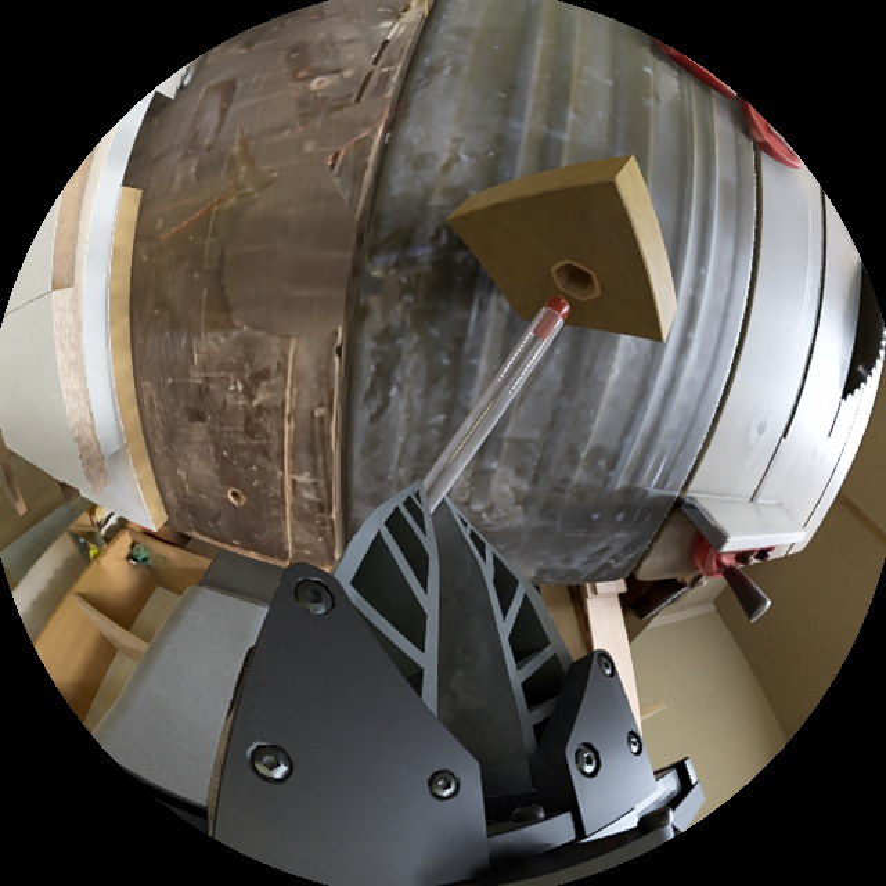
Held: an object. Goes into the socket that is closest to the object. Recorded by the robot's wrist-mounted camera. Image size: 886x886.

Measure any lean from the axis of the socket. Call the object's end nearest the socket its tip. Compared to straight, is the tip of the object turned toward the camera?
Yes
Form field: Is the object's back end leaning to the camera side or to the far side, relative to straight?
The back end leans 12° to the far side.
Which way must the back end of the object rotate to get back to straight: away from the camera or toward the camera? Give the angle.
Toward the camera, 12°
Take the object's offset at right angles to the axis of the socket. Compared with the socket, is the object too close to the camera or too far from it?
Too far
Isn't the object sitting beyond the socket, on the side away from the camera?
Yes
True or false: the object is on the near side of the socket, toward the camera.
False
